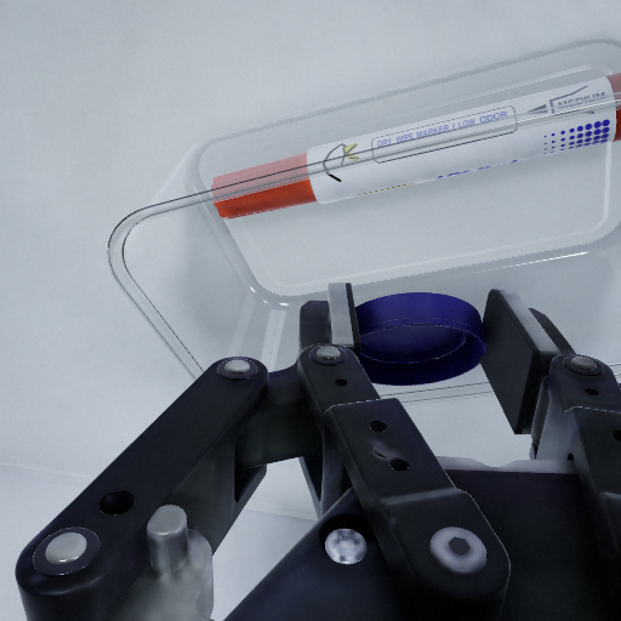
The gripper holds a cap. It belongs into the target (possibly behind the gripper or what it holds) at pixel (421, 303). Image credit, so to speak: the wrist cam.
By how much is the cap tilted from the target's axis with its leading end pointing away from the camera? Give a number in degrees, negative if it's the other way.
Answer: -13
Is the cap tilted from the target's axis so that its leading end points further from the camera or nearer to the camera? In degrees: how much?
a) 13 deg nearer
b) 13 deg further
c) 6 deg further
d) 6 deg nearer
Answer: a
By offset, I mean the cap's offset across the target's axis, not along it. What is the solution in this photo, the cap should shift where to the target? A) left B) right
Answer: B
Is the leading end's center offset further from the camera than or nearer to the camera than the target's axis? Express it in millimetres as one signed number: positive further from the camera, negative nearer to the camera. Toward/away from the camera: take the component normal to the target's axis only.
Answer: -5.1
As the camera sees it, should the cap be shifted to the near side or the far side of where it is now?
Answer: the far side
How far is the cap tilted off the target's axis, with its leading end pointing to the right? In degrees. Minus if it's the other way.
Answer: -1
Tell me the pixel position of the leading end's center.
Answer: (408, 327)
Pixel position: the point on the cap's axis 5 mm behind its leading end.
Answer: (409, 343)
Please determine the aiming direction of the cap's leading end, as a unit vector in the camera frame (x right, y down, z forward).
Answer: [0.00, -0.87, 0.49]
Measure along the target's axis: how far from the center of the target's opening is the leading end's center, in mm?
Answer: 13.5 mm
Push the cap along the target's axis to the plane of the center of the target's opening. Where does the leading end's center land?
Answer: (406, 293)
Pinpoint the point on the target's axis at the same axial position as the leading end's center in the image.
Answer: (424, 337)
